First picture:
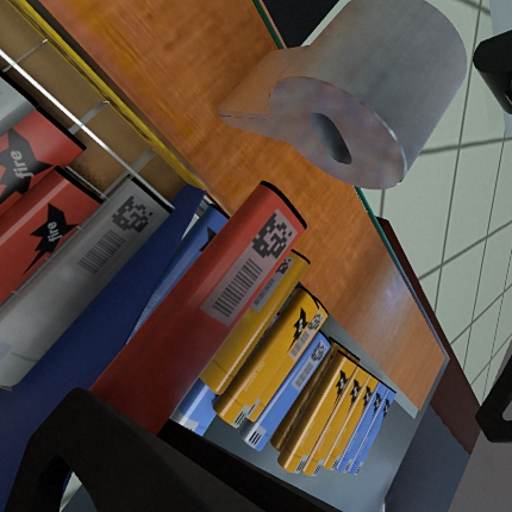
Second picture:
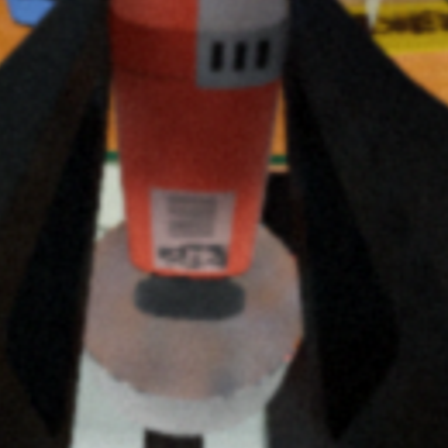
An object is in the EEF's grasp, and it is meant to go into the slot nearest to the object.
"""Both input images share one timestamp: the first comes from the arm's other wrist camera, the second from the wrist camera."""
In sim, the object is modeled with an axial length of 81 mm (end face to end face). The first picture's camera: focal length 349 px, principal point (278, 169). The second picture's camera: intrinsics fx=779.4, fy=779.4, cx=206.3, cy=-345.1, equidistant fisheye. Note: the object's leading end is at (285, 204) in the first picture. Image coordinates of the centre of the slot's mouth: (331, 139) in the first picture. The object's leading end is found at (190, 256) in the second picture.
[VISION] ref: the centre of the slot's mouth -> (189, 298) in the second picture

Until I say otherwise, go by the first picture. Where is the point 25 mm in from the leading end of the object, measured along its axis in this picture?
(235, 268)
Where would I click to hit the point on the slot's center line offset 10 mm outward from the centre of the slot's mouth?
(315, 160)
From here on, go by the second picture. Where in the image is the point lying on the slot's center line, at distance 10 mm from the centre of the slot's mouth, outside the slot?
(190, 283)
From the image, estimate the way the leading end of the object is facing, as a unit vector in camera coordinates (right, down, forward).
[-0.03, 0.94, 0.35]
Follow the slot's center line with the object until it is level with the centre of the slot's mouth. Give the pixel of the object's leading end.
(188, 301)
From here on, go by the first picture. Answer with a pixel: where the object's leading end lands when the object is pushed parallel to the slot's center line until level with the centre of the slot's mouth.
(333, 140)
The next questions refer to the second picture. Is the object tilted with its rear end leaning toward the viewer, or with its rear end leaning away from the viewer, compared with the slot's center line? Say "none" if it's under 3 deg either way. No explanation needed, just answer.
none
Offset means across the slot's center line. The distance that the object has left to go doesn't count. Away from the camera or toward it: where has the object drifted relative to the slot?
Toward it
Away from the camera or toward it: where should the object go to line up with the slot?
Away from it
